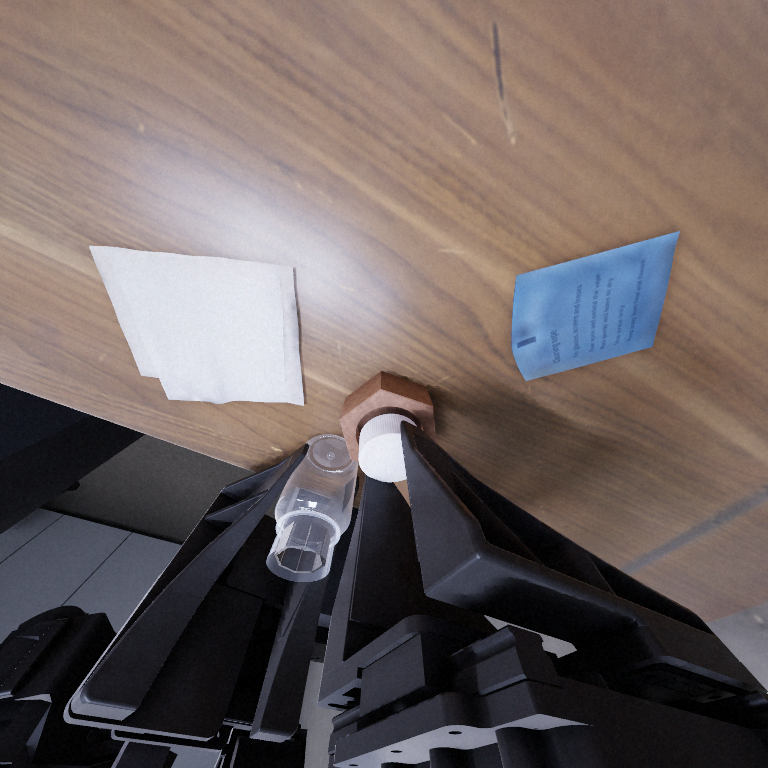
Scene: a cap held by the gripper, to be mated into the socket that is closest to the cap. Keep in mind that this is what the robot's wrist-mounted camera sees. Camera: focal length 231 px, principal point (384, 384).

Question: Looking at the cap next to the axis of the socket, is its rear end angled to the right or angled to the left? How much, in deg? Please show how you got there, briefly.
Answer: Leading end at (389, 438)
10 mm back along its center line: (390, 449)
If it were straight, that would be at (390, 449)
The difference has a component of 0.9 px to the right
At about 1.72 px/mm, that's 0.9 / 1.72 = 0.5 mm
Its rear end leans asin(0.5 / 10) = 3° that way, so its leading end points to the left
So: 3° right

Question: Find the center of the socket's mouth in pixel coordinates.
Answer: (389, 435)

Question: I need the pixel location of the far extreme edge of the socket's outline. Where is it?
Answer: (390, 460)

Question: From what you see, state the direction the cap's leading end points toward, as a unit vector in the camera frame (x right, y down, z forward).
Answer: [-0.05, -0.47, 0.88]

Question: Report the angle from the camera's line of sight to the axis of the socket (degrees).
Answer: 39

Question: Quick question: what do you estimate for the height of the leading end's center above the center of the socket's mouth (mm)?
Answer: 2.6

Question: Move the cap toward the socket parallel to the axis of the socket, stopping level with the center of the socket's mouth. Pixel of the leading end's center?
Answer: (389, 435)

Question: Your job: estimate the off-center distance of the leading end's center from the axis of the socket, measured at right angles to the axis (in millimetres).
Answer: 0.1
